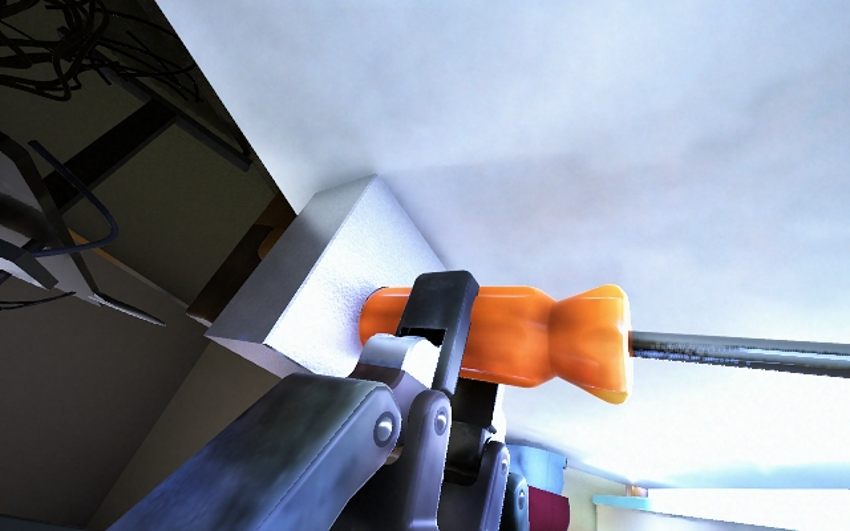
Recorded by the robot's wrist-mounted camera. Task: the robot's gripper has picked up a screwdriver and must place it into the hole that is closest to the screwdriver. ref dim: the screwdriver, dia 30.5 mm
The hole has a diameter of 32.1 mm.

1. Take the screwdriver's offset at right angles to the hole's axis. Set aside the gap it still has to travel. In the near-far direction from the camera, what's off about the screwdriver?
It's too near the camera.
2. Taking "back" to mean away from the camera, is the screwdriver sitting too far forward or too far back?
too far forward
